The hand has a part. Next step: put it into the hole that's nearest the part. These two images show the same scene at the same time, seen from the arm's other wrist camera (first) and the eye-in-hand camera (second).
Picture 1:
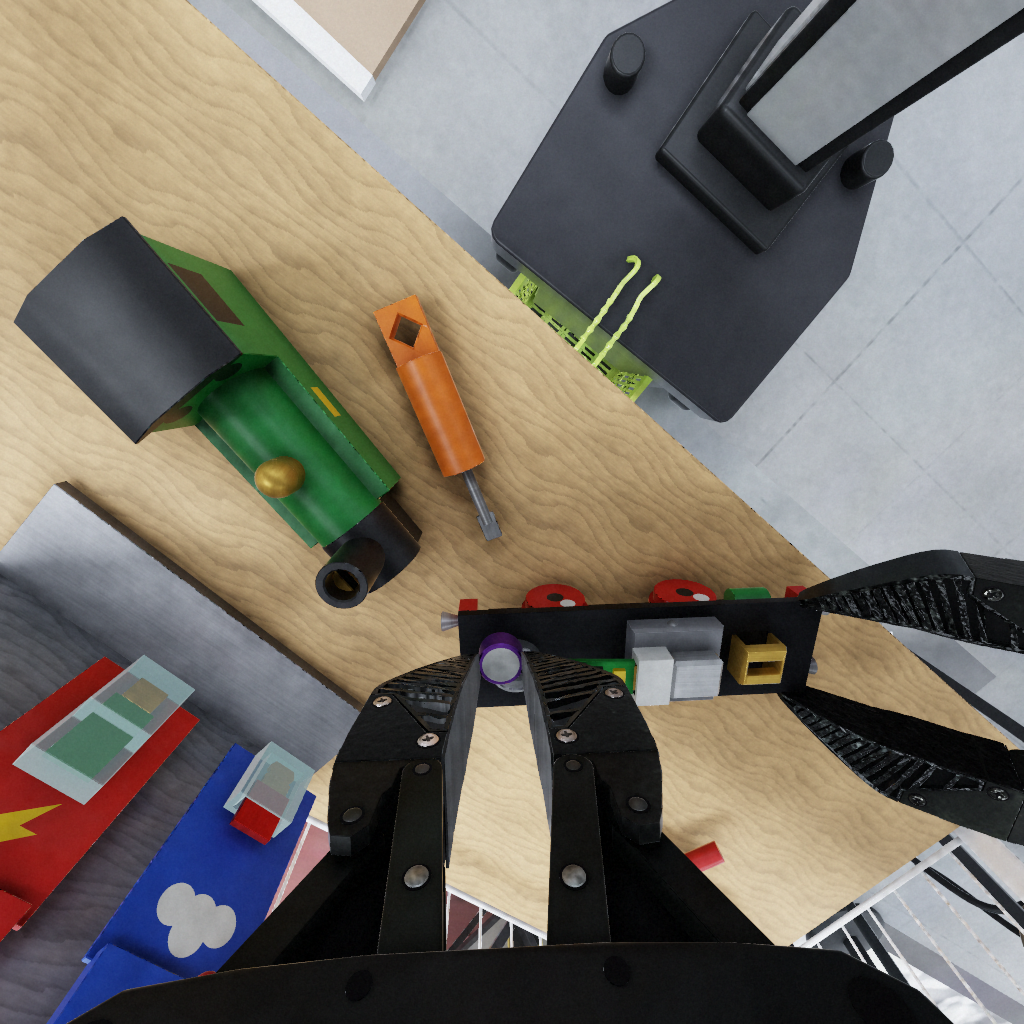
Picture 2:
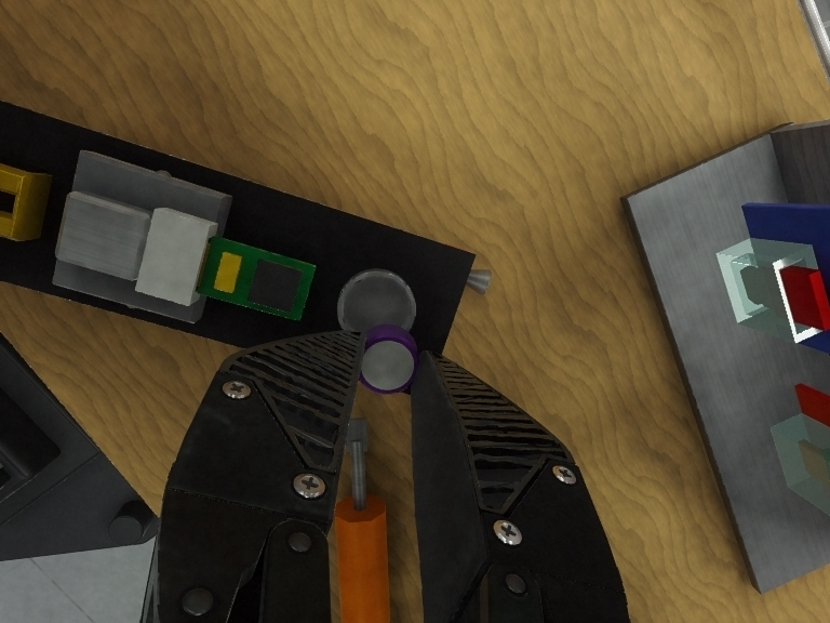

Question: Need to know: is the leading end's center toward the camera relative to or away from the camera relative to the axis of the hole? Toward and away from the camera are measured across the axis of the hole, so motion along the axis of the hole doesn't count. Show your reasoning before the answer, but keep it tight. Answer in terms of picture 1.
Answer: Leading end at [500, 651], hole at [516, 670]
Gap along the axis ≈ 1.7 mm
Pushed straight in, it lands at [500, 648]
Its miss has a component of 22.2 px toward the camera
Scale that way ≈ 2.02 px/mm
Offset = 22.2 / 2.02 = 11.0 mm
Final answer: Toward

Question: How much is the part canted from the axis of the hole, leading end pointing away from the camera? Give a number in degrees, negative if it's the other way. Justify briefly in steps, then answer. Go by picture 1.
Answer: Leading end at [500, 651]
10 mm back along its center line: [500, 665]
If it were straight, that would be at [501, 667]
The difference has a component of 1.9 px toward the camera
At about 2.16 px/mm, that's 1.9 / 2.16 = 0.9 mm
Its tail end leans asin(0.9 / 10) = 5° that way, so its leading end points away from the camera
Final answer: 5

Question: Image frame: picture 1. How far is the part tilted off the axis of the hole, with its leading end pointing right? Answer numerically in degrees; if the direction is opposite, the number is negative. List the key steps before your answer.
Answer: Leading end at [500, 651]
10 mm back along its center line: [500, 665]
If it were straight, that would be at [501, 667]
The difference has a component of 0.1 px left
At about 2.56 px/mm, that's 0.1 / 2.56 = 0.0 mm
Its tail end leans asin(0.0 / 10) = 0° that way
Final answer: 0
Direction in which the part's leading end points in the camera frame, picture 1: [-0.03, -0.22, 0.98]
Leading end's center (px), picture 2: [386, 352]
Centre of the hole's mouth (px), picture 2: [376, 310]
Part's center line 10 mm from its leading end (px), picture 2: [387, 365]
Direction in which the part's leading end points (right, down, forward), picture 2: [-0.08, -0.29, 0.95]
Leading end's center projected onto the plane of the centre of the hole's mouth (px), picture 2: [386, 351]
